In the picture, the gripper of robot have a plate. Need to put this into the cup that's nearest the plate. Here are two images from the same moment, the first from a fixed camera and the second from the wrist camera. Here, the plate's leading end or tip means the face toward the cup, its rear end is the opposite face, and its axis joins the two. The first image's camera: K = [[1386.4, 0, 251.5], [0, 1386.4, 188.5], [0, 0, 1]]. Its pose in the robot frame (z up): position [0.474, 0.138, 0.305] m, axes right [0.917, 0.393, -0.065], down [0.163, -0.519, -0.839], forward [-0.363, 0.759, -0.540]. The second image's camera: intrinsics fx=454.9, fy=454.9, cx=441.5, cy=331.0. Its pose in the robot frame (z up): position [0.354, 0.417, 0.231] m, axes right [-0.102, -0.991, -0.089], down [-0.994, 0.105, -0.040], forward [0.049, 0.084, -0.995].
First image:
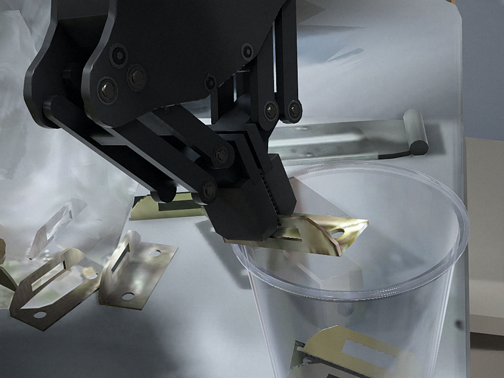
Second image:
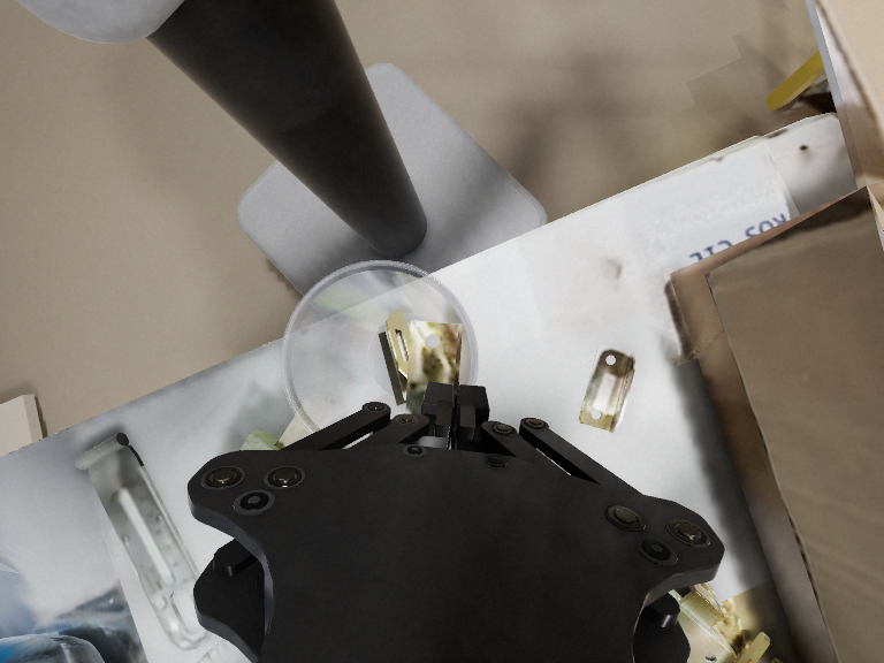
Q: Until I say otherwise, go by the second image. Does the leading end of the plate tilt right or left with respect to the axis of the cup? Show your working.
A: Leading end at (432, 381)
10 mm back along its center line: (430, 391)
If it were straight, that would be at (429, 383)
The difference has a component of 1.7 px right
At about 3.23 px/mm, that's 1.7 / 3.23 = 0.5 mm
Its rear end leans asin(0.5 / 10) = 3° that way, so its leading end points left
So: left

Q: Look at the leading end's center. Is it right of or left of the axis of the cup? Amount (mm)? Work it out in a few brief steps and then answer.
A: Leading end at (432, 381), cup at (377, 360)
Gap along the axis ≈ 6.9 mm
Pushed straight in, it lands at (434, 380)
Its miss has a component of 57.6 px right
Scale that way ≈ 2.85 px/mm
Offset = 57.6 / 2.85 = 20.2 mm
So: right, 20.2 mm

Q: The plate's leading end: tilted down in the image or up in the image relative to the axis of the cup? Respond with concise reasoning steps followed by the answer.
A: Leading end at (432, 381)
10 mm back along its center line: (430, 391)
If it were straight, that would be at (429, 383)
The difference has a component of 7.2 px down in the image
At about 3.27 px/mm, that's 7.2 / 3.27 = 2.2 mm
Its rear end leans asin(2.2 / 10) = 13° that way, so its leading end points up in the image
So: up

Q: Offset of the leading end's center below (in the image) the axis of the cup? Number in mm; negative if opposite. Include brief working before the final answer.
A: Leading end at (432, 381), cup at (377, 360)
Gap along the axis ≈ 6.9 mm
Pushed straight in, it lands at (434, 380)
Its miss has a component of 19.7 px down in the image
Scale that way ≈ 2.89 px/mm
Offset = 19.7 / 2.89 = 6.8 mm
So: +6.8
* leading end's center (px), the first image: (295, 233)
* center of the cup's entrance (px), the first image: (349, 222)
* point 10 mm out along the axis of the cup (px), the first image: (348, 193)
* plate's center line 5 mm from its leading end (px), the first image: (291, 219)
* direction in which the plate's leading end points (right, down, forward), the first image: [0.28, 0.84, 0.47]
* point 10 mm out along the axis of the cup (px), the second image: (370, 361)
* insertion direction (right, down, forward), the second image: [0.09, 0.04, 1.00]
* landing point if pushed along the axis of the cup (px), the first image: (297, 253)

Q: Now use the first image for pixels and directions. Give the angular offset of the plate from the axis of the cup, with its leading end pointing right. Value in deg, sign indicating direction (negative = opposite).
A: +13

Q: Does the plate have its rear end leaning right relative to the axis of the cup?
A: no
